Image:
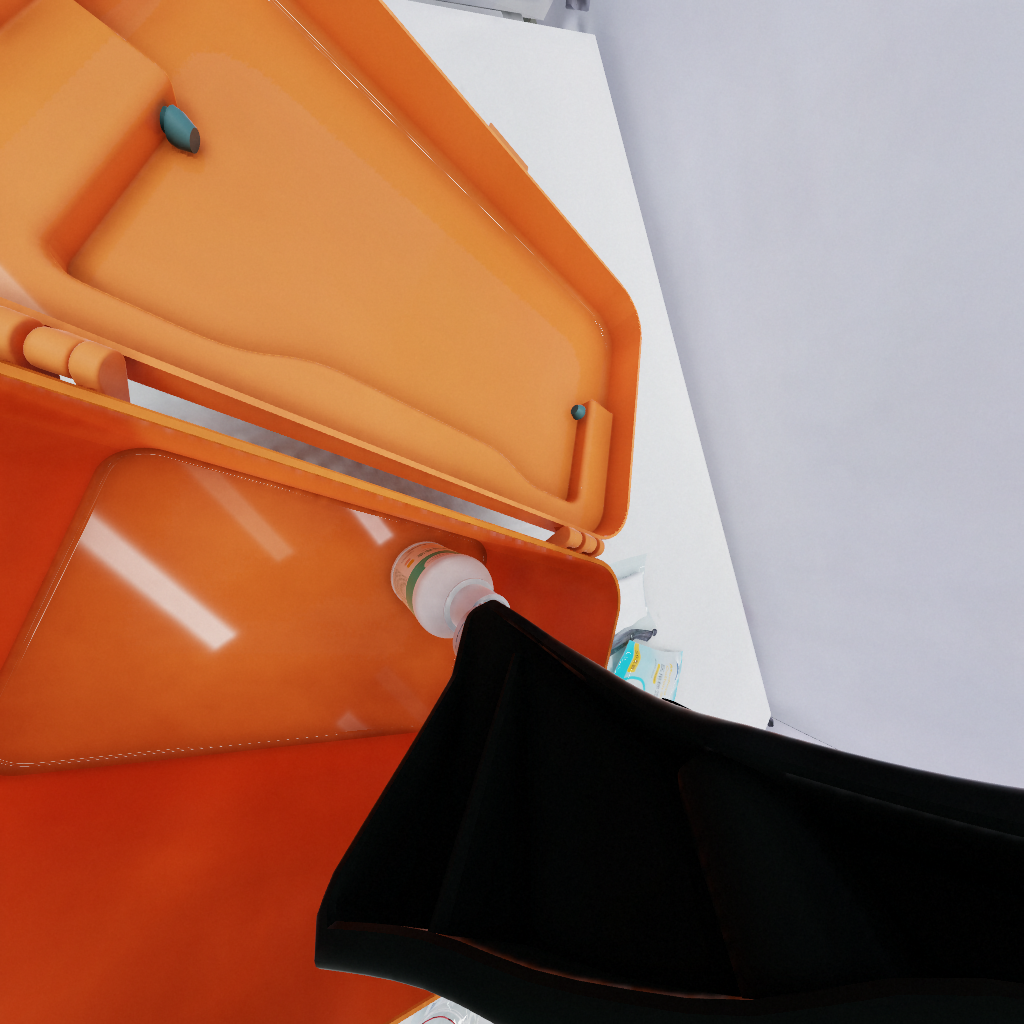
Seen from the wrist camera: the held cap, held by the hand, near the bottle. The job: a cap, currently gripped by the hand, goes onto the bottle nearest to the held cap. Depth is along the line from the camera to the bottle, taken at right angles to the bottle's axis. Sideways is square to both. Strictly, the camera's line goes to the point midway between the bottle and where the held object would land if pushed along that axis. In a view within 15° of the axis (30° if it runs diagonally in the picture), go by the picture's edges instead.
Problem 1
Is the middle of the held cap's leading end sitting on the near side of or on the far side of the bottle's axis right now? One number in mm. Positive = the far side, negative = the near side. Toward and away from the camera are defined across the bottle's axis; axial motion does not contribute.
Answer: -2.1
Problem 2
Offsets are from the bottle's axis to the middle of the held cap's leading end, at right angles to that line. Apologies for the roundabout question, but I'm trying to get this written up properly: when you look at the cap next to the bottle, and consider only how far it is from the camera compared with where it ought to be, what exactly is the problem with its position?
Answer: It's too close to the camera
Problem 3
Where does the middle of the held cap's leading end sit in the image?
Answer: [484, 633]
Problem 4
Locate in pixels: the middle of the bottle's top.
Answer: [489, 619]
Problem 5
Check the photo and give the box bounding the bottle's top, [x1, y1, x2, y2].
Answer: [466, 594, 511, 645]
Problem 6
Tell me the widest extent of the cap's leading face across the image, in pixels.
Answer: 71
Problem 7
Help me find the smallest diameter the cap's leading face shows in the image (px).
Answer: 53
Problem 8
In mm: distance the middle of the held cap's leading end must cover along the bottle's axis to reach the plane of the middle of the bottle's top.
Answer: 5.3 mm
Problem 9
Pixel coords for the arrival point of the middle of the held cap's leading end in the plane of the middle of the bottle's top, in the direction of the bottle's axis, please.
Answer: [478, 629]
